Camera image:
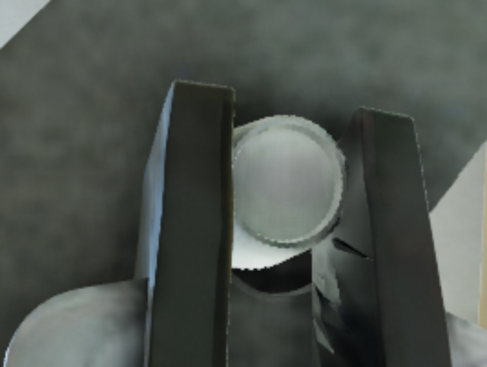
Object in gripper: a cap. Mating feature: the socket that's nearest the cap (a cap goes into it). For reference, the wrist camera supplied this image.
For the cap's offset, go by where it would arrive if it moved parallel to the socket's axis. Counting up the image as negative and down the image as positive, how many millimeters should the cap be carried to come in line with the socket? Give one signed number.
+3 mm

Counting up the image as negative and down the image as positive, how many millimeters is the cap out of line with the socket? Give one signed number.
-3 mm

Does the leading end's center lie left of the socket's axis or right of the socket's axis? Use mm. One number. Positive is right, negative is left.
-5

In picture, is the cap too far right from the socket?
No

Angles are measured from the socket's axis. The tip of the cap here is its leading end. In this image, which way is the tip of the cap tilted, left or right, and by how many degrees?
Left, 7.1 degrees

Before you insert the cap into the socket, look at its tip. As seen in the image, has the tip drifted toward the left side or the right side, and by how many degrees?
The left side, 7.1 degrees

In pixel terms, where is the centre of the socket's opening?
(287, 219)

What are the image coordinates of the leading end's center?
(251, 196)

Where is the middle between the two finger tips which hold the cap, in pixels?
(275, 144)

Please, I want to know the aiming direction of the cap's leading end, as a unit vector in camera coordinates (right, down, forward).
[-0.28, 0.27, 0.92]

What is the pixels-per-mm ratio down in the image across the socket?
7.6

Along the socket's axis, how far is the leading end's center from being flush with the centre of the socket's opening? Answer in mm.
Can't tell exactly when looking along the axis: about 0 to 4 mm. A look from the side would settle it.

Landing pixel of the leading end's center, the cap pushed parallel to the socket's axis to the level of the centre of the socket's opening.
(250, 197)
